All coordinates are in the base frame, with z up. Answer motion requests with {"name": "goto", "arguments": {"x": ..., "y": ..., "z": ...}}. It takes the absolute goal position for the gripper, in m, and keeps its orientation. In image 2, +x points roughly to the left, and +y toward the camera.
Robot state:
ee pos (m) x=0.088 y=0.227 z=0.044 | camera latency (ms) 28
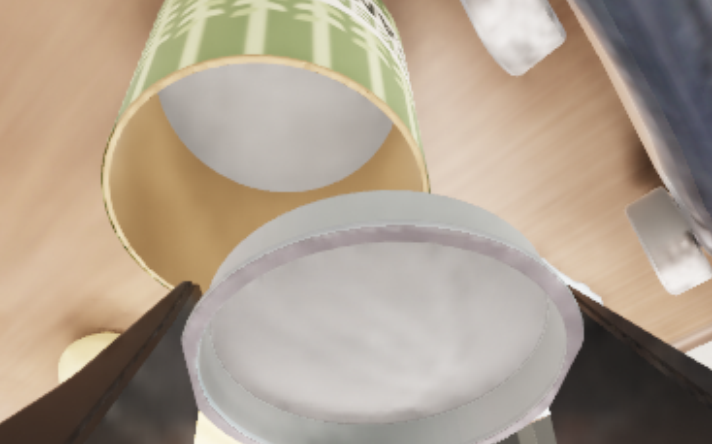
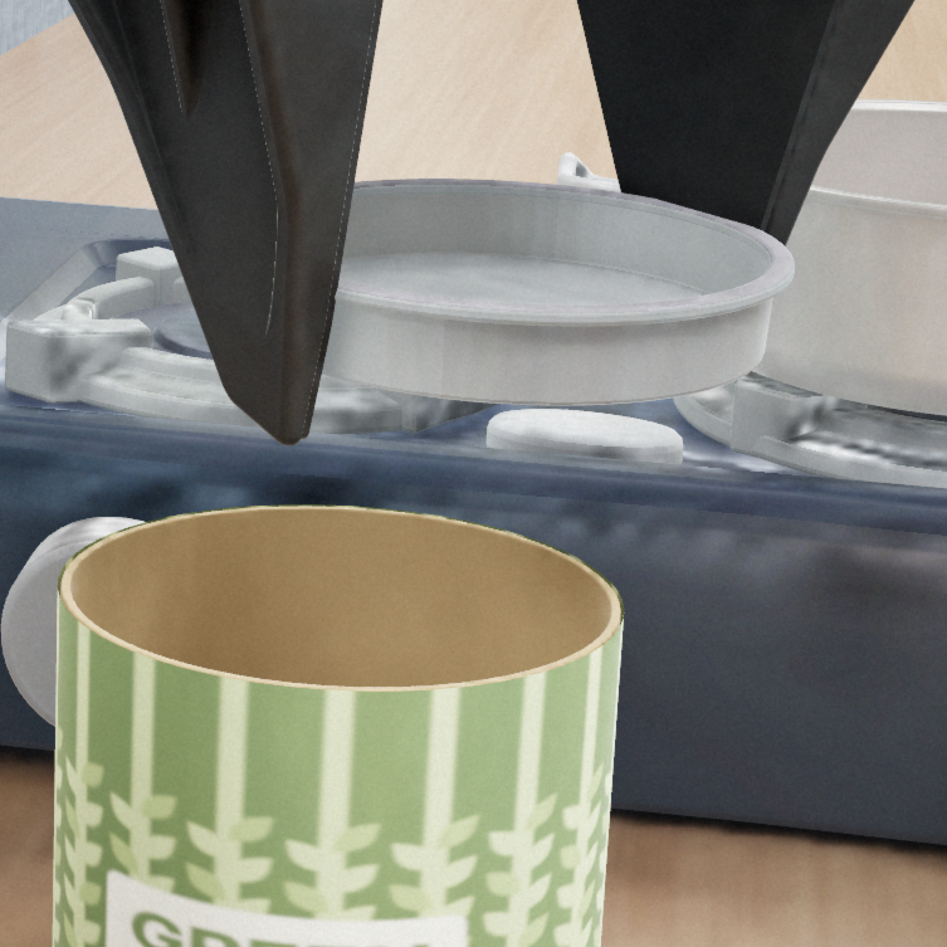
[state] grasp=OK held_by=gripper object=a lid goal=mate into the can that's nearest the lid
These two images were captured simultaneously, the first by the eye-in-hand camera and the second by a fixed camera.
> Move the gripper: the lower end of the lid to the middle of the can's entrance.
{"name": "goto", "arguments": {"x": 0.103, "y": 0.240, "z": 0.016}}
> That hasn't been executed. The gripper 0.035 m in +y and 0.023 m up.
{"name": "goto", "arguments": {"x": 0.088, "y": 0.262, "z": 0.067}}
